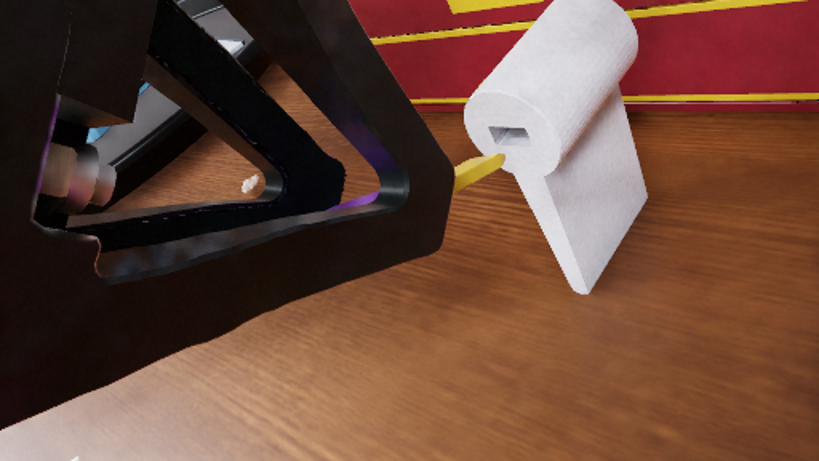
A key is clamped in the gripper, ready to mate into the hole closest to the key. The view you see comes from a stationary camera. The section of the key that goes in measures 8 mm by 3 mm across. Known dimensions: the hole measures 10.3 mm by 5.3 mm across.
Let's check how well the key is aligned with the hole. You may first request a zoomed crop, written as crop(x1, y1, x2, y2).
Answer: crop(410, 100, 570, 260)
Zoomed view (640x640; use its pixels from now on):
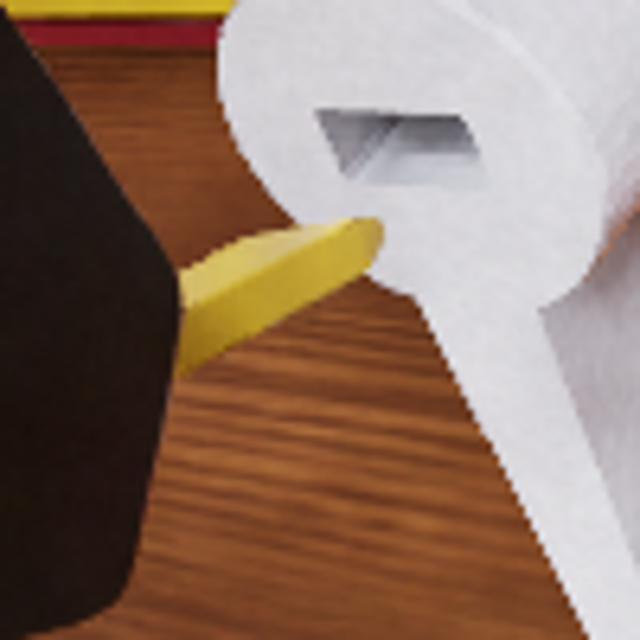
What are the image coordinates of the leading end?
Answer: (339, 235)
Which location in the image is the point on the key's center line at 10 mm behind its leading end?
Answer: (225, 298)
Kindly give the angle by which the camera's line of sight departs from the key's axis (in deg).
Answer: 41.4 degrees
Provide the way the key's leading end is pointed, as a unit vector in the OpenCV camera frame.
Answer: [0.67, -0.39, 0.63]
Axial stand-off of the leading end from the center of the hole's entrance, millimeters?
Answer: 7 mm
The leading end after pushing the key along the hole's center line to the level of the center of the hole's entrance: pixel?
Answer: (404, 154)
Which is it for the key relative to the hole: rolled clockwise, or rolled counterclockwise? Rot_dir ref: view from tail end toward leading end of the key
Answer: counterclockwise
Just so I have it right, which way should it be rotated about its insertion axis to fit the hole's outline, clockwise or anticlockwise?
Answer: Clockwise
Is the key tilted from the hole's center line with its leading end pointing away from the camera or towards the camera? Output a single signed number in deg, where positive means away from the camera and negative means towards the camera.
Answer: 16.8
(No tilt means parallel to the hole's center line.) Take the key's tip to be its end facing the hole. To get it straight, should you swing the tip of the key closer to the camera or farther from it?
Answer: closer
